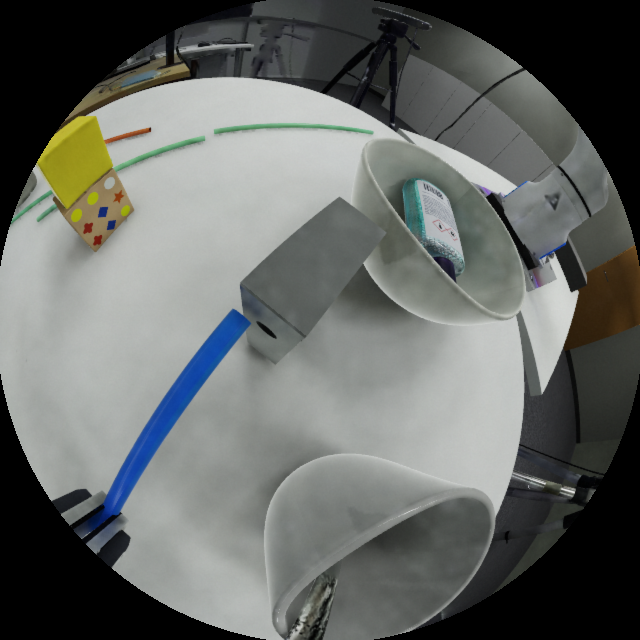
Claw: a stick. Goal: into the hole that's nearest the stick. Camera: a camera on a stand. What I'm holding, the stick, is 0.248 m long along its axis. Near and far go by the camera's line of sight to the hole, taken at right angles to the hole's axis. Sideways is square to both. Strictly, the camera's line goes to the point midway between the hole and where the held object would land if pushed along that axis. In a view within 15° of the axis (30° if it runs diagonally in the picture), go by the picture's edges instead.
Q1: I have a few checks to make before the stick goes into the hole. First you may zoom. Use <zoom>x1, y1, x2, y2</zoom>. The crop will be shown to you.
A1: <zoom>160, 240, 300, 380</zoom>
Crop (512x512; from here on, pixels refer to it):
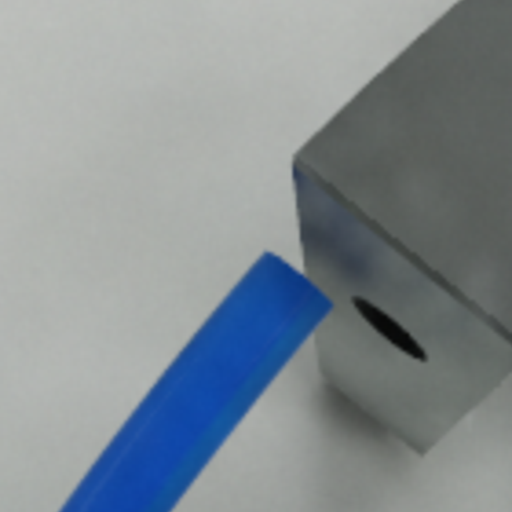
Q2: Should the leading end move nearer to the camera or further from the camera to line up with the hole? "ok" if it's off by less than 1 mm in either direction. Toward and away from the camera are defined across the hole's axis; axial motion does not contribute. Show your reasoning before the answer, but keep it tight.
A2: Leading end at (300, 277), hole at (389, 329)
Gap along the axis ≈ 3.3 mm
Pushed straight in, it lands at (324, 250)
Its miss has a component of 15.2 px nearer to the camera
Scale that way ≈ 2.36 px/mm
Offset = 15.2 / 2.36 = 6.4 mm
=> Further
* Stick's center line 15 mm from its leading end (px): (192, 406)
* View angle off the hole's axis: 78 deg
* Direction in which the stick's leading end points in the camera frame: [0.58, -0.75, 0.31]
